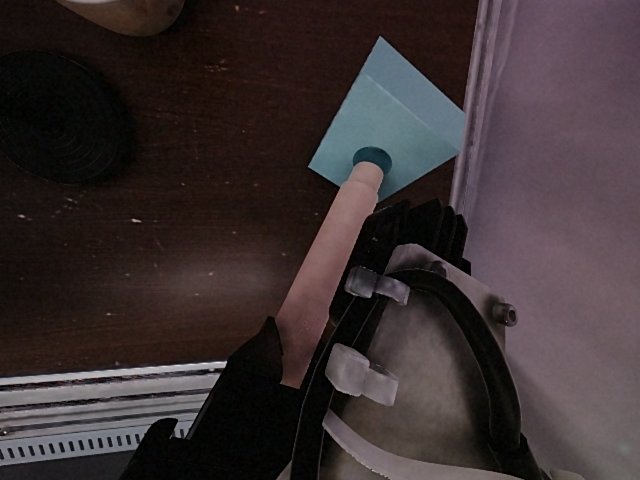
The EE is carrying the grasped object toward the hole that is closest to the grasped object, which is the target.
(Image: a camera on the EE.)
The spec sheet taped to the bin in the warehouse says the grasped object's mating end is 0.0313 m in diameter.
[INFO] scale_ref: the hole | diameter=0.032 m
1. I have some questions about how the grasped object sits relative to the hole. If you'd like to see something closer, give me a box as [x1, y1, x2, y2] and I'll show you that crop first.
[260, 70, 470, 280]
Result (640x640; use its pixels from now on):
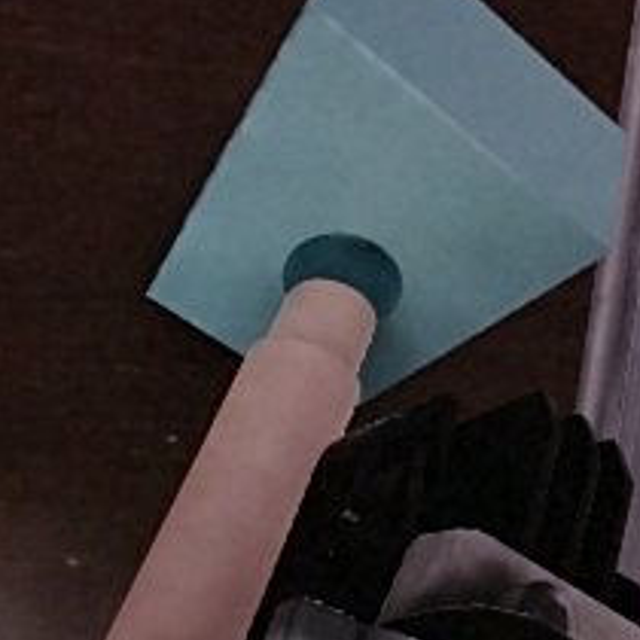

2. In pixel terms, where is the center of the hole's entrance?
(340, 285)

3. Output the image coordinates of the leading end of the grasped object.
(332, 308)

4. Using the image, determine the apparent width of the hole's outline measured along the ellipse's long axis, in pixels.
121

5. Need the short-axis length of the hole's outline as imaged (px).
95

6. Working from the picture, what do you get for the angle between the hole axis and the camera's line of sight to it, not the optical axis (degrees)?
44

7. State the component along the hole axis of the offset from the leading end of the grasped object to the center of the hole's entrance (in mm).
5.1

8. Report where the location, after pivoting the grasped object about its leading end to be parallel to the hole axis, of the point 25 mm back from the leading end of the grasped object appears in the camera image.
(306, 380)

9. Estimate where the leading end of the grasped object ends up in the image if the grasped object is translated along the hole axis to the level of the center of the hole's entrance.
(337, 294)

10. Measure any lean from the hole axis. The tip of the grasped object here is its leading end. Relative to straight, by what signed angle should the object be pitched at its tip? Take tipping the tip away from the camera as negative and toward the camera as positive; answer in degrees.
-11°

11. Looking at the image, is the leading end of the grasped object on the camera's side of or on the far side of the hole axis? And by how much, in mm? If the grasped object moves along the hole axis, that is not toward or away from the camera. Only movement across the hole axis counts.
3.4 mm to the far side

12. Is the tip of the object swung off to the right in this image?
Yes.

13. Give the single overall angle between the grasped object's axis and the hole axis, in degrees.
11
